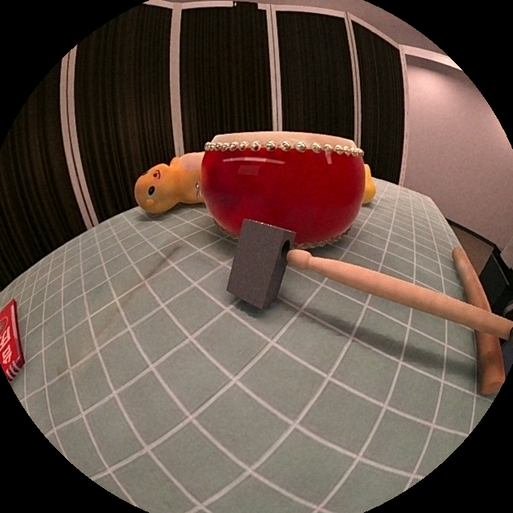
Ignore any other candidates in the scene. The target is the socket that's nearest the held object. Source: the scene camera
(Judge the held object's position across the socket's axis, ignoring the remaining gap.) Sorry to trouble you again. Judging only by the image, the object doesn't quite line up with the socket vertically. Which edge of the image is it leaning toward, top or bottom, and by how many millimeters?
Bottom, 4 mm
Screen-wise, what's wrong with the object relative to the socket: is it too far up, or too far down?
It's too far down on the screen.
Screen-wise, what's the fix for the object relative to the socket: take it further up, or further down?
Take it further up on the screen.
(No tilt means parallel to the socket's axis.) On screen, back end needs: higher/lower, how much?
Lower, 2°
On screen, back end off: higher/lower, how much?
Higher, 2°
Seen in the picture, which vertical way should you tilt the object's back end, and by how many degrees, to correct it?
Down, 2°
